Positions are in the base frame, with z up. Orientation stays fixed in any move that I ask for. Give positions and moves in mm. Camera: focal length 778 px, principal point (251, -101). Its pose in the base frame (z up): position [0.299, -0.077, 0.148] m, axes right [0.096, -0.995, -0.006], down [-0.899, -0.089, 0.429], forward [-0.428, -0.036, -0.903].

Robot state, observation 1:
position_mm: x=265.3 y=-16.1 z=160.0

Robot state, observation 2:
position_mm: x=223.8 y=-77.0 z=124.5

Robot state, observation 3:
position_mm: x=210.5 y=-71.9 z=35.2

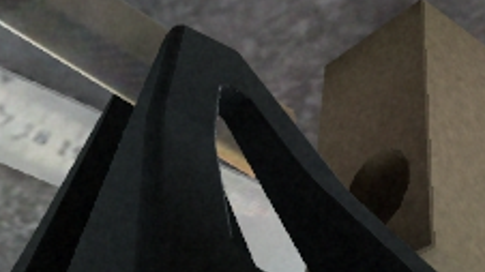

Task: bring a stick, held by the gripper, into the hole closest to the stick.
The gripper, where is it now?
x=210.5 y=-71.9 z=35.2
